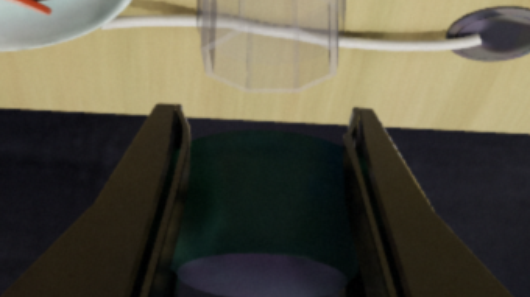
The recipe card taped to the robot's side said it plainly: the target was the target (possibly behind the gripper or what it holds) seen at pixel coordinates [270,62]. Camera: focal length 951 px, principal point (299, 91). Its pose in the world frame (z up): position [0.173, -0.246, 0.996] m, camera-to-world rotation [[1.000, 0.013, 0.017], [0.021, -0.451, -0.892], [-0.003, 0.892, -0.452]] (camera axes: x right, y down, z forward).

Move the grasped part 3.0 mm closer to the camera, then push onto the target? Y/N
No. Tilt the grasped part's tail end 2° right, pivoting on its leading end. Then make that move, and push it straight on.
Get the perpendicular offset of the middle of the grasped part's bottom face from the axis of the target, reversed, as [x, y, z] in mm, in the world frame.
[0.1, 3.0, 0.0]
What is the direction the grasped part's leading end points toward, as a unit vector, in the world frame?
[0.04, 0.00, -1.00]
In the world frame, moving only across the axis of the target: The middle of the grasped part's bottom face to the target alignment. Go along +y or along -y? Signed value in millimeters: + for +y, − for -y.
3.0
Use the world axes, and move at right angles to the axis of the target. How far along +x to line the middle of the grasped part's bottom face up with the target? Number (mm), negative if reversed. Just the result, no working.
0.1
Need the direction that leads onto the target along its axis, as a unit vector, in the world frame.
[0.00, 0.00, -1.00]
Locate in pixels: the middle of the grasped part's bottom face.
(268, 169)
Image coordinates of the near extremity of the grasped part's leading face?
(268, 129)
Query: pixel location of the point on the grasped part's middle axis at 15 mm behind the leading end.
(263, 256)
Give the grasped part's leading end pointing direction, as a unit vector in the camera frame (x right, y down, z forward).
[0.04, -0.89, 0.45]
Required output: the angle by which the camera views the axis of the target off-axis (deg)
61°
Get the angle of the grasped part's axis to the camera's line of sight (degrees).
68°
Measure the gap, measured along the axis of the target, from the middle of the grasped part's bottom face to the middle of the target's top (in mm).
18.8 mm
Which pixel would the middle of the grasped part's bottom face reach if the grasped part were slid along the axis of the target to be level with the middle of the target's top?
(270, 70)
